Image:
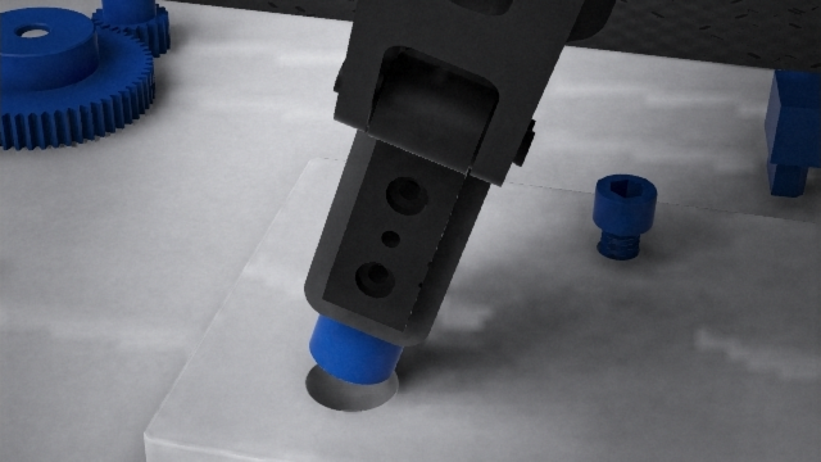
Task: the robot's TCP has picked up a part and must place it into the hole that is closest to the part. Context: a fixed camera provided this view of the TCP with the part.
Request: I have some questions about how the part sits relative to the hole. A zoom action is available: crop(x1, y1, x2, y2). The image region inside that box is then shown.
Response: crop(280, 272, 470, 462)
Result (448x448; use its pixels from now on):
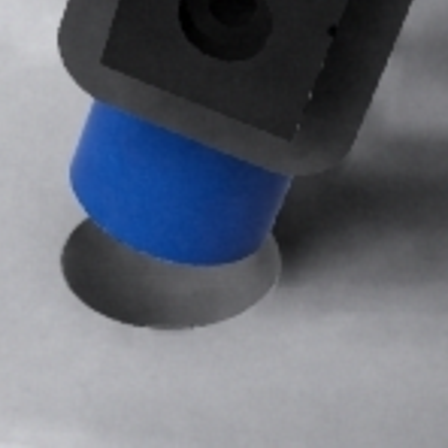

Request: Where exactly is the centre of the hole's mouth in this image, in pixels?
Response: (171, 257)

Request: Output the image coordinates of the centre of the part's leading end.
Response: (169, 199)

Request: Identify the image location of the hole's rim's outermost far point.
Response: (171, 191)

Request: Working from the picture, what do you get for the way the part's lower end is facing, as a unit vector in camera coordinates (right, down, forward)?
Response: [-0.31, 0.81, 0.50]

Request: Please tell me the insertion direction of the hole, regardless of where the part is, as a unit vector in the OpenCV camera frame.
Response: [-0.02, 0.85, 0.53]

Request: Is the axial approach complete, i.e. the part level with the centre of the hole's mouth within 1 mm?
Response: No

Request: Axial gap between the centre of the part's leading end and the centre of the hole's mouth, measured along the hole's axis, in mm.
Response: 6.2 mm

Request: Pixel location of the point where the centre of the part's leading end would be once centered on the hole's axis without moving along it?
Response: (171, 194)

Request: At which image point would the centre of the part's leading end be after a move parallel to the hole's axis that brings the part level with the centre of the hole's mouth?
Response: (169, 263)

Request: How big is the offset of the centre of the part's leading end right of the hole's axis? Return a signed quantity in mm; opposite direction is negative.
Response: -0.1

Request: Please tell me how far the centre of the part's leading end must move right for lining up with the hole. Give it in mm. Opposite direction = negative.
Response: 0.1

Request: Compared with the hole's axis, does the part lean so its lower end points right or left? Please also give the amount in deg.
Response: 17° left

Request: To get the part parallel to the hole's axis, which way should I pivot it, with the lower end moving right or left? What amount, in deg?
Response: 17° right
